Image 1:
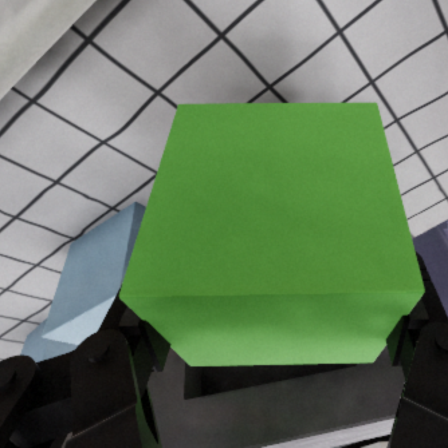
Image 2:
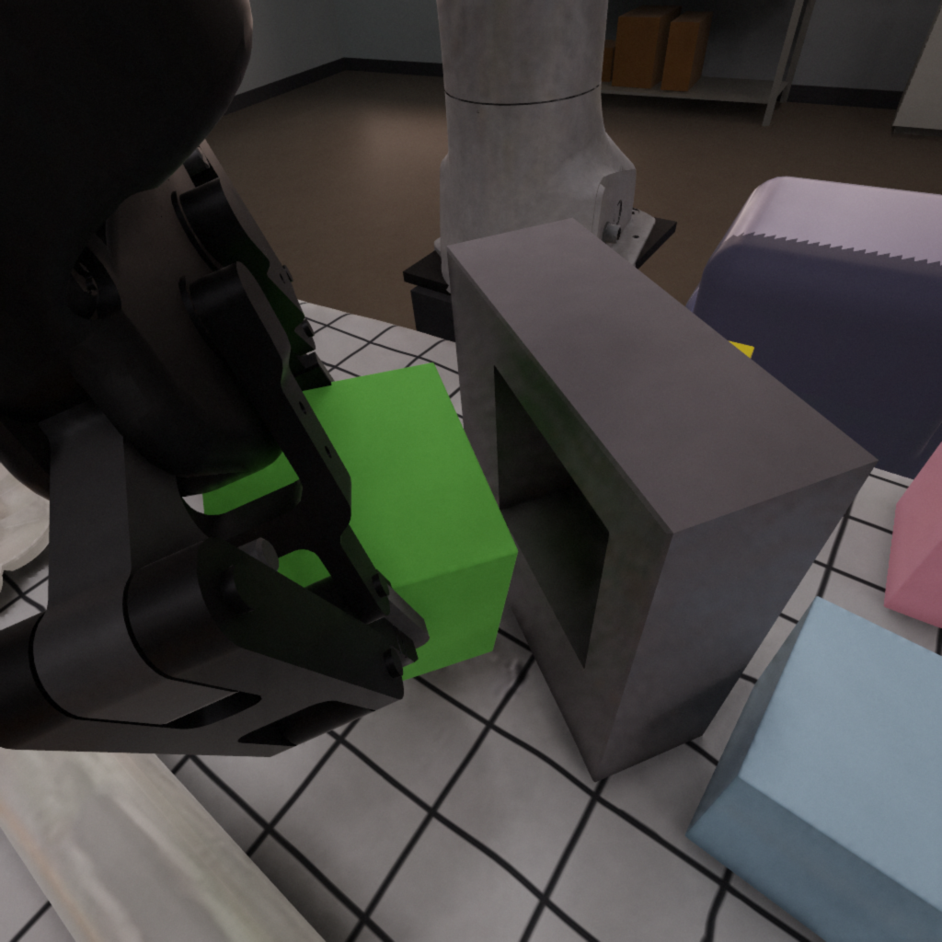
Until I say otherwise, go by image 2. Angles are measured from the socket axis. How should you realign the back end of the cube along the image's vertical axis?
Tilt it down
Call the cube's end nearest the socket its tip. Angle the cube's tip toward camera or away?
toward
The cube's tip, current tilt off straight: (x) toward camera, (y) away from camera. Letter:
y
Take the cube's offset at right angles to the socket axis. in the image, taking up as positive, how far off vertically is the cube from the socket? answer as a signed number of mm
+9 mm
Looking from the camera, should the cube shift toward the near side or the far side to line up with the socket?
Near side
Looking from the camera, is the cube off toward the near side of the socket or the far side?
Far side
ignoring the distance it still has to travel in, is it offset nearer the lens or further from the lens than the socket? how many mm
further from the lens, 5 mm
